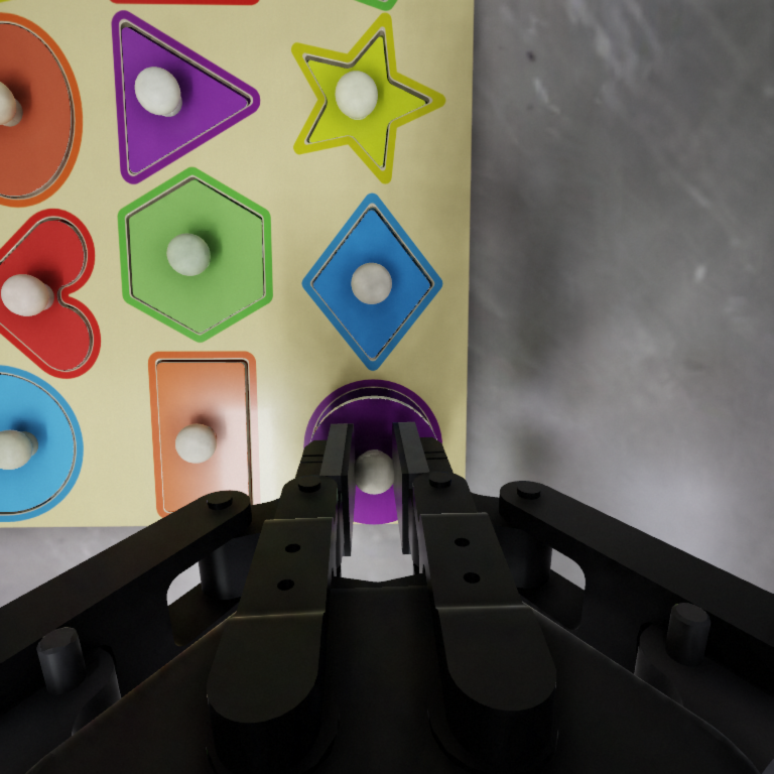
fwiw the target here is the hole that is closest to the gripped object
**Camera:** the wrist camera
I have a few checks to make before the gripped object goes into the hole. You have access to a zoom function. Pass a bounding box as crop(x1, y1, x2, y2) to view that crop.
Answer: crop(260, 300, 490, 530)
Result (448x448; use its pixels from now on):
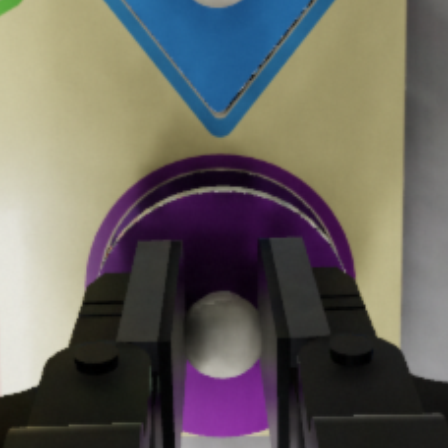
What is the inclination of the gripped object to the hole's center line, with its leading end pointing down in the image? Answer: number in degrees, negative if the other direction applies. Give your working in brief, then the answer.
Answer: Leading end at [222, 310]
10 mm back along its center line: [222, 333]
If it were straight, that would be at [222, 327]
The difference has a component of 5.8 px down in the image
At about 6.26 px/mm, that's 5.8 / 6.26 = 0.9 mm
Its back end leans asin(0.9 / 10) = 5° that way, so its leading end points up in the image
Answer: -5
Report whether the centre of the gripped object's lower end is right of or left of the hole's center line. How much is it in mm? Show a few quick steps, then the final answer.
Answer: Leading end at [222, 310], hole at [220, 288]
Gap along the axis ≈ 16.5 mm
Pushed straight in, it lands at [222, 286]
Its miss has a component of 1.9 px right
Scale that way ≈ 5.52 px/mm
Offset = 1.9 / 5.52 = 0.3 mm
Answer: 0.3 mm right
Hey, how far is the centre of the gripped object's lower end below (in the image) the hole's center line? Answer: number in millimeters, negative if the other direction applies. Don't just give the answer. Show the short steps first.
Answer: Leading end at [222, 310], hole at [220, 288]
Gap along the axis ≈ 16.5 mm
Pushed straight in, it lands at [222, 286]
Its miss has a component of 2.0 px up in the image
Scale that way ≈ 5.4 px/mm
Offset = 2.0 / 5.4 = 0.4 mm
Answer: -0.4
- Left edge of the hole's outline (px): [100, 289]
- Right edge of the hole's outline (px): [340, 288]
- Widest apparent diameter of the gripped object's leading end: 257 px
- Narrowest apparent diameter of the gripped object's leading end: 242 px
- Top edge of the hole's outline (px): [220, 169]
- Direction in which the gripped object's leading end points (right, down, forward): [-0.02, -0.22, 0.98]
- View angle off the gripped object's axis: 20 degrees
